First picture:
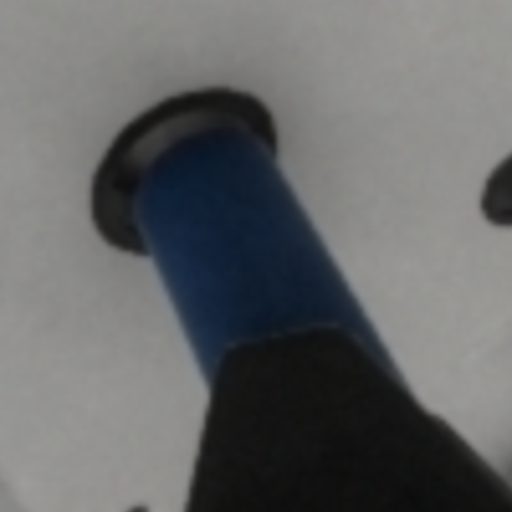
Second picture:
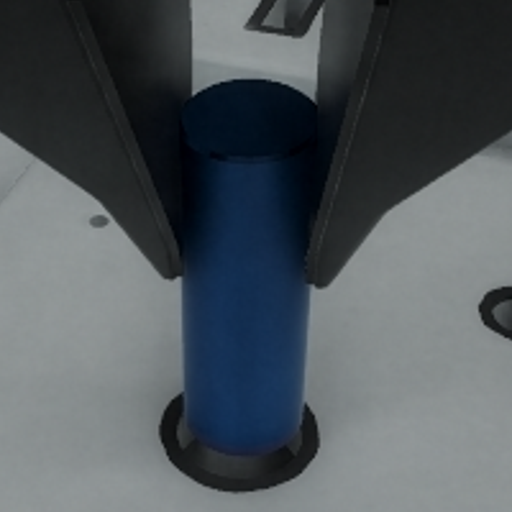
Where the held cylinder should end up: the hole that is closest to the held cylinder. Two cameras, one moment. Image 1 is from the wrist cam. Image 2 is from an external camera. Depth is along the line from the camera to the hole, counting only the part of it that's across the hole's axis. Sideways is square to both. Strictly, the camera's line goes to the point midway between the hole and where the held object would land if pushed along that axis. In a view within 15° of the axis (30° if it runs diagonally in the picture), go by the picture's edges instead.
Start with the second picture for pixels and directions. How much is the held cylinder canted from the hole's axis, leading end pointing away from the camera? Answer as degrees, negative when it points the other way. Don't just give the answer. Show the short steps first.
Leading end at [242, 414]
30 mm back along its center line: [246, 249]
If it were straight, that would be at [249, 242]
The difference has a component of 6.9 px closer to the camera
At about 5.09 px/mm, that's 6.9 / 5.09 = 1.4 mm
Its rear end leans asin(1.4 / 30) = 3° that way, so its leading end points farther from the camera
Final answer: 3

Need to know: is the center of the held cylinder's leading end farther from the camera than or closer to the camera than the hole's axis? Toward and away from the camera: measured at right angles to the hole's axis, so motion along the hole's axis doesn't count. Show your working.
The second picture: leading end at [242, 414], hole at [239, 431]
The first picture: leading end at [203, 186], hole at [187, 175]
Let g be the gap along the axis, d the offset away from the second picture's camera, and s the offset to the right in the second picture
s ≈ 0.4 mm
In the second picture it looks 2.4 mm out along the axis: 0.69 g + 0.72 d = 2.4
In the first picture it looks 1.0 mm across the axis (right is positive): 0.97 d + 0.23 s = 1.0
Solving: g = 2.5 mm, d = 0.9 mm
Final answer: farther

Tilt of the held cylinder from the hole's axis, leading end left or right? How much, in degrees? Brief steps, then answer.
Leading end at [242, 414]
30 mm back along its center line: [246, 249]
If it were straight, that would be at [249, 242]
The difference has a component of 3.3 px left
At about 8.25 px/mm, that's 3.3 / 8.25 = 0.4 mm
Its rear end leans asin(0.4 / 30) = 1° that way, so its leading end points right
Final answer: right, 1 degree
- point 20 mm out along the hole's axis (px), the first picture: [261, 301]
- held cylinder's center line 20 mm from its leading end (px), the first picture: [272, 321]
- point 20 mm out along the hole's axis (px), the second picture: [243, 323]
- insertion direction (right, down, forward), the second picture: [0.06, 0.76, 0.64]
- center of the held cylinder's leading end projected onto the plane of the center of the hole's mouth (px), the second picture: [242, 427]
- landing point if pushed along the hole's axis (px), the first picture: [195, 171]
